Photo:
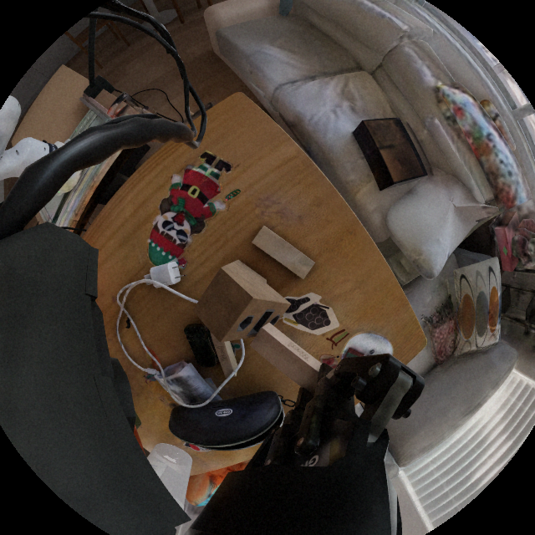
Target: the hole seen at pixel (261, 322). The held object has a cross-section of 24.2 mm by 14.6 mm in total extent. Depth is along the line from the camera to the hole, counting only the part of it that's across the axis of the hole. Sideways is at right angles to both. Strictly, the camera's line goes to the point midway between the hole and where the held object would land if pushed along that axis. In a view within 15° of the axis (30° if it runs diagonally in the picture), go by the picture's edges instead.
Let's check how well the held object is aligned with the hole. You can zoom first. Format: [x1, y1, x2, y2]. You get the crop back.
[220, 290, 350, 420]
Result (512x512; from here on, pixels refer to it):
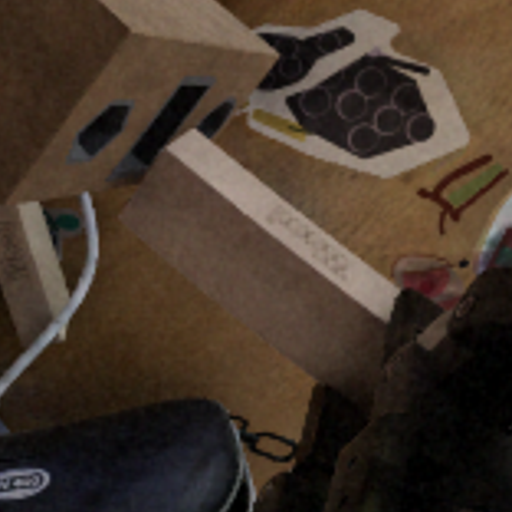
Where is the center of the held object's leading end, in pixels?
x=155, y=173
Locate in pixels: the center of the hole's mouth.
x=162, y=128
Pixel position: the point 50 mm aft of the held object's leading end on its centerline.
x=323, y=309
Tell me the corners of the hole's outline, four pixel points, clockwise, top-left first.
x=181, y=84, x=209, y=86, x=146, y=168, x=114, y=172
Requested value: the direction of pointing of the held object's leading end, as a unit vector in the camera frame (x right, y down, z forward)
[-0.76, -0.56, 0.33]
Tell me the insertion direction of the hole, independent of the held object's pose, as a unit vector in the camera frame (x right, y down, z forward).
[-0.70, -0.55, 0.45]
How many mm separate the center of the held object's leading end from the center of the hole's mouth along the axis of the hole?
4.2 mm
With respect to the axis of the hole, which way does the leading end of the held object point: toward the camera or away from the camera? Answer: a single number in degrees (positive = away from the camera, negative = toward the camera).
-7
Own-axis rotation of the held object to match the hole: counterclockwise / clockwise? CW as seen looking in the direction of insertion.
Clockwise
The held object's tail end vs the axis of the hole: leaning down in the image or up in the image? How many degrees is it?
Up, 3°
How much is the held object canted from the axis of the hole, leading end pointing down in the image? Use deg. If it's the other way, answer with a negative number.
+3
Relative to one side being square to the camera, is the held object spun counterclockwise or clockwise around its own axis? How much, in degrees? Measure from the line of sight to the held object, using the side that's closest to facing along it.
Counterclockwise, 35°
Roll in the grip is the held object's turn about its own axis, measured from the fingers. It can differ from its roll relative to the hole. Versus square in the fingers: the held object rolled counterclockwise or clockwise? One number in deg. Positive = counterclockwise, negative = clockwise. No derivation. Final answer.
+12
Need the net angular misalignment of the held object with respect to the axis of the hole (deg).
7°
